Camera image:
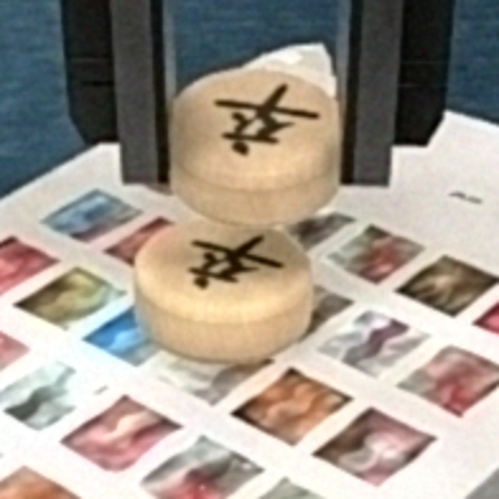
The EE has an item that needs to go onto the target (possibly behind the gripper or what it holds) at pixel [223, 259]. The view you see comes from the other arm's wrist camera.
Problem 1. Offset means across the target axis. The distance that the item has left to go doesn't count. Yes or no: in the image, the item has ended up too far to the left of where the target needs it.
No
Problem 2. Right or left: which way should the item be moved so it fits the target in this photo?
left
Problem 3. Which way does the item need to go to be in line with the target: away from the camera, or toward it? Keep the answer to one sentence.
It needs to go toward the camera.
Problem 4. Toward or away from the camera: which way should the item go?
Toward the camera
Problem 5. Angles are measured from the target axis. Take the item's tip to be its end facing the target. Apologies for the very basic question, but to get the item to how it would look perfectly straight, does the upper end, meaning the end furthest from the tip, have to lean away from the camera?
Yes
